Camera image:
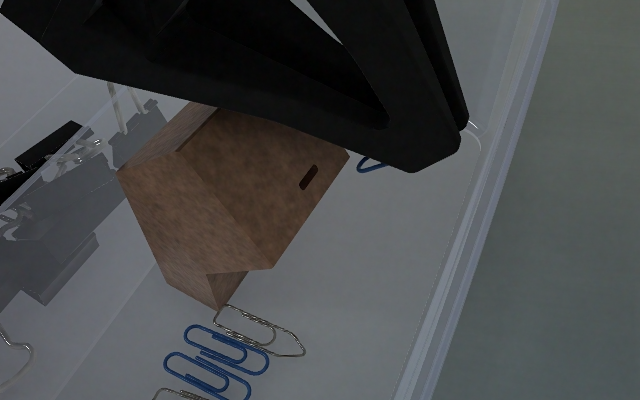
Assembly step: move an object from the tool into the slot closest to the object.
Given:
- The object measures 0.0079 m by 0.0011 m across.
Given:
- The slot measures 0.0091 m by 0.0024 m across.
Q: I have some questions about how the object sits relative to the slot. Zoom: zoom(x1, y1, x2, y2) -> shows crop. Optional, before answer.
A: zoom(260, 130, 380, 250)
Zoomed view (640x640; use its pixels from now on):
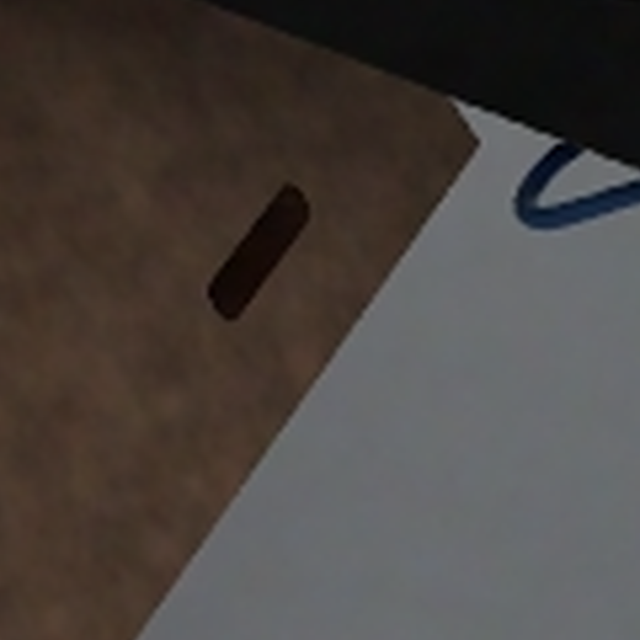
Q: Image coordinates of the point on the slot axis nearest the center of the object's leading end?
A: (512, 193)
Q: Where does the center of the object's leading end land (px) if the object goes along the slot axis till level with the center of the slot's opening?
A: (269, 249)
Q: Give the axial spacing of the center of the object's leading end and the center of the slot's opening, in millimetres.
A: 16.6 mm
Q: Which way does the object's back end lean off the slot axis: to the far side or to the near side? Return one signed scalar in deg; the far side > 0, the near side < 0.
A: +4
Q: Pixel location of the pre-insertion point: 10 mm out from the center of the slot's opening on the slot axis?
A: (407, 217)
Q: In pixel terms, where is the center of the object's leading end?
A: (521, 191)
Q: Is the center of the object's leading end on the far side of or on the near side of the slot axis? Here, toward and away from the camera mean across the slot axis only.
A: Far side
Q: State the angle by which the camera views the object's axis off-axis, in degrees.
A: 54°
